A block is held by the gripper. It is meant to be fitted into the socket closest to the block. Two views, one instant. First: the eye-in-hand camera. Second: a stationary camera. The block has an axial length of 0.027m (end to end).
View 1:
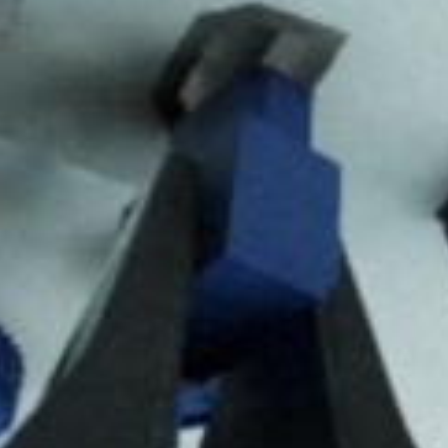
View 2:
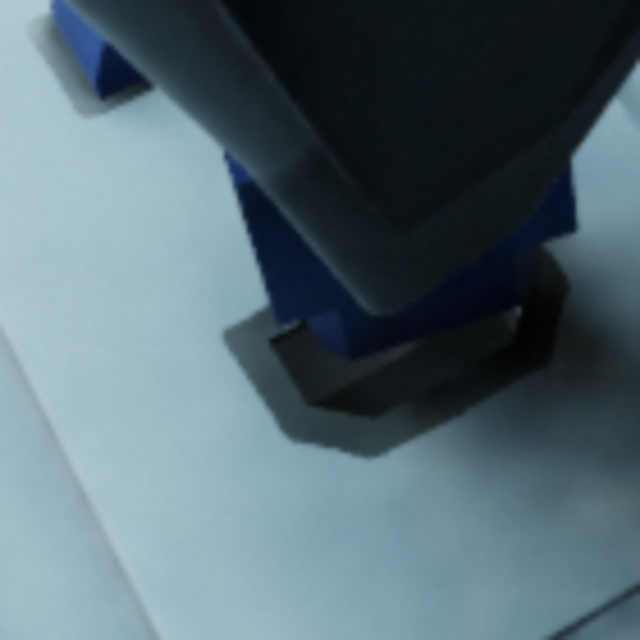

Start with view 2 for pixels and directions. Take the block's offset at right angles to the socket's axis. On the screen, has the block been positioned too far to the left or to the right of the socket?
It has been positioned too far to the right.
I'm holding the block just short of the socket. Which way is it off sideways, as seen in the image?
Right.
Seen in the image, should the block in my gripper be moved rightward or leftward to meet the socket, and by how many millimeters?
Leftward, 1.3 mm
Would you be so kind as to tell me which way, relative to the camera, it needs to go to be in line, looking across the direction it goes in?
Toward the camera
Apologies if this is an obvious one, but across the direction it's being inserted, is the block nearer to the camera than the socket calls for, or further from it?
further
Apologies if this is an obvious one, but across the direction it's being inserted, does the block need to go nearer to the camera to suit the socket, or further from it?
nearer
